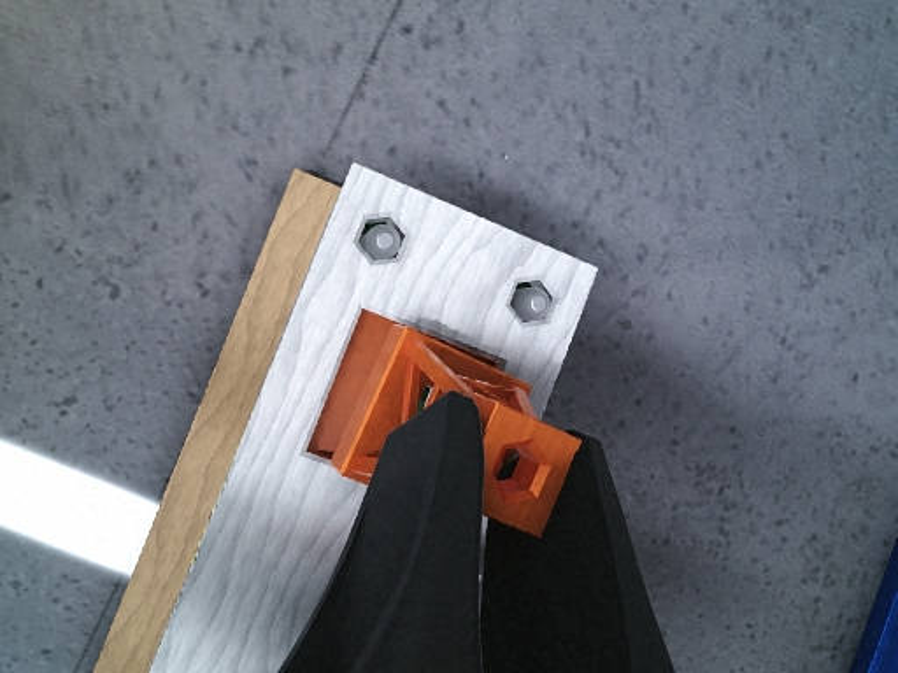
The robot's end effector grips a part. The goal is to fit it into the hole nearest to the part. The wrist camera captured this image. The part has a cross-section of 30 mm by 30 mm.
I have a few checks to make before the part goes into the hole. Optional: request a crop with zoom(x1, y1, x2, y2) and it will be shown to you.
zoom(230, 210, 690, 670)
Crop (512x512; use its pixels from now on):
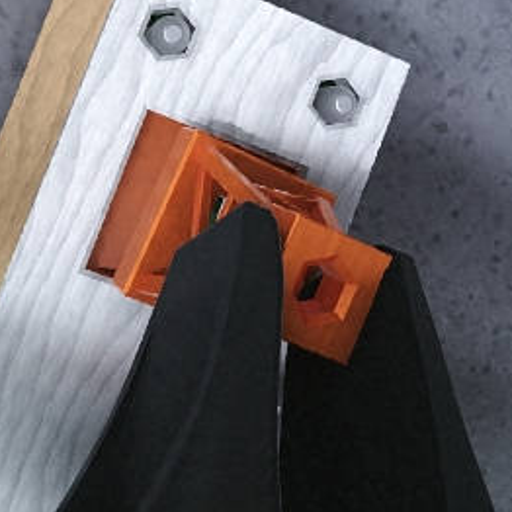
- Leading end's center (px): (218,234)
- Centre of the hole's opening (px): (196,218)
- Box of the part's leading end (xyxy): [109, 124, 318, 338]
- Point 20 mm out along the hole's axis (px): (214,231)
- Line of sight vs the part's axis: 24.1°
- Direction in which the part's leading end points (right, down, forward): [-0.39, -0.10, 0.92]
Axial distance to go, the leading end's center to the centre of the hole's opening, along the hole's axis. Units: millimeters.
Hard to tell from nearly end-on: roughly 0 to 7 mm. A look from the side would settle it.
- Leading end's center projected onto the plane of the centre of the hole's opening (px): (214,232)
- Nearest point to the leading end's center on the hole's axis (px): (199,221)
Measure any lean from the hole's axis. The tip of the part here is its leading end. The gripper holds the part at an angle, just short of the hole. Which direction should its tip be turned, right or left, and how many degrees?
Right, 11.4 degrees
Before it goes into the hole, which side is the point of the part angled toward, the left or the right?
It's angled toward the left.
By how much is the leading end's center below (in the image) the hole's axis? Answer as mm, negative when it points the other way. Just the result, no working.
2.5
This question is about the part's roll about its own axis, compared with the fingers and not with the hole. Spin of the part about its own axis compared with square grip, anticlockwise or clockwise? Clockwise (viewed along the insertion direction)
Clockwise
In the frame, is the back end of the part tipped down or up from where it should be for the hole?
down
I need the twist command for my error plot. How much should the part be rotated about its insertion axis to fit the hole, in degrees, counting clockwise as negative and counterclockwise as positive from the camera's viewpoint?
3.0°
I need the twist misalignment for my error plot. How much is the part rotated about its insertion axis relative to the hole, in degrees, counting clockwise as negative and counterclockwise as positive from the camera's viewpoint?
-3.0°
